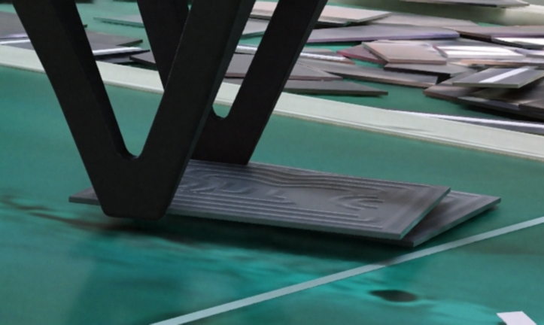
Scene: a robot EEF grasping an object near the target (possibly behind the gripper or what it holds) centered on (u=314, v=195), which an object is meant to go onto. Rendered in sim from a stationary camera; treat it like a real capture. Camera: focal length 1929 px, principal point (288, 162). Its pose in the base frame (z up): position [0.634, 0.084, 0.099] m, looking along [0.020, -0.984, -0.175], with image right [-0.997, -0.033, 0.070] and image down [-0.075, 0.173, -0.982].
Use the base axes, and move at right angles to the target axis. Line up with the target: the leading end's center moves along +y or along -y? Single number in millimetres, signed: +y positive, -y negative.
-22.7
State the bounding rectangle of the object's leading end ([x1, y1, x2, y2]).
[68, 162, 450, 242]
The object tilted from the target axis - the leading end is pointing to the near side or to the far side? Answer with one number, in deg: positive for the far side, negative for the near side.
-1
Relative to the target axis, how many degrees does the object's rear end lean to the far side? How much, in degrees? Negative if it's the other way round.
1
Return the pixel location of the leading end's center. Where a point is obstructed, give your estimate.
(269, 198)
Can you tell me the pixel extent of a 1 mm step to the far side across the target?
0.7
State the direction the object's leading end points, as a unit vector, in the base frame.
[0.00, 0.01, -1.00]
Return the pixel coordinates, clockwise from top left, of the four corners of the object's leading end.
(68, 203), (159, 162), (450, 193), (400, 242)
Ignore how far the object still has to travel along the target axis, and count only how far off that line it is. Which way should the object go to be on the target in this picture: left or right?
right
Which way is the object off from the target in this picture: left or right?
left
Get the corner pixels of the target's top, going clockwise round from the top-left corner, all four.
(113, 193), (232, 157), (502, 196), (414, 241)
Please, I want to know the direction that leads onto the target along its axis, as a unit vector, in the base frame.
[0.00, 0.00, -1.00]
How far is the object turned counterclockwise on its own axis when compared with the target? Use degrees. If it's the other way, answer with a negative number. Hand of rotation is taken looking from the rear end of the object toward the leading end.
9
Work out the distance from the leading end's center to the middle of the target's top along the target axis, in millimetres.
2.7 mm
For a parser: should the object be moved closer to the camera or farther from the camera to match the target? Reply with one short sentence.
It should be moved farther from the camera.
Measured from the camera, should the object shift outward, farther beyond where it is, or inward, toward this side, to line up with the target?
Outward
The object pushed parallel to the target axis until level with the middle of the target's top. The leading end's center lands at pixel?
(268, 209)
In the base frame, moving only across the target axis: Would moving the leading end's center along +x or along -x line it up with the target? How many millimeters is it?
-x, 11.2 mm
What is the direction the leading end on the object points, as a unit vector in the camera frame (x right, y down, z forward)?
[-0.07, 0.98, 0.16]
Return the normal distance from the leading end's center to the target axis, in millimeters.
25.3 mm
